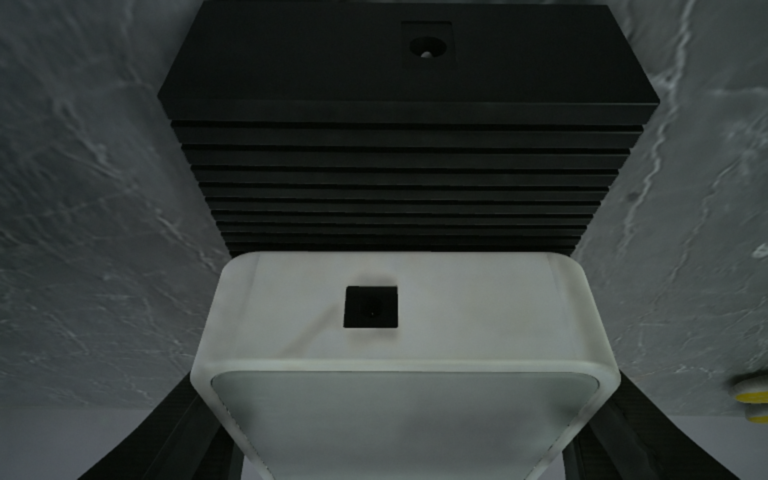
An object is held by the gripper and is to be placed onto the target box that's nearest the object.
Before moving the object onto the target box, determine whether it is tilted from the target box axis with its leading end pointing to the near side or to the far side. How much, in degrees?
far side, 5°
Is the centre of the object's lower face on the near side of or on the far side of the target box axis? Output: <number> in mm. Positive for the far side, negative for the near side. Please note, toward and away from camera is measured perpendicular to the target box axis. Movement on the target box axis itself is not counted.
10.4
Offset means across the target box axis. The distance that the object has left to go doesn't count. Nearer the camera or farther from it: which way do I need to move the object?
Nearer the camera.
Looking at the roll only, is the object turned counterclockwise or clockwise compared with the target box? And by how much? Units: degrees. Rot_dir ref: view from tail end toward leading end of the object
counterclockwise, 1°
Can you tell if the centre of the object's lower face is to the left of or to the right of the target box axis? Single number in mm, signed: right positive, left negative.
0.7
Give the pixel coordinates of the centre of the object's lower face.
(398, 372)
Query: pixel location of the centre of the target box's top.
(395, 333)
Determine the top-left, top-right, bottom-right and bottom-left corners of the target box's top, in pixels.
(151, 96), (666, 101), (480, 415), (301, 413)
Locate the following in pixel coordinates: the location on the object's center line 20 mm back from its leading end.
(399, 452)
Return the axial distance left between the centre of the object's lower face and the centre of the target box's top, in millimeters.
6.2 mm
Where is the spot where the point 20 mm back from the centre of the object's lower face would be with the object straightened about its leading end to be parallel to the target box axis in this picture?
(399, 454)
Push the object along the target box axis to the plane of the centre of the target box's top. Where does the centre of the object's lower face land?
(398, 349)
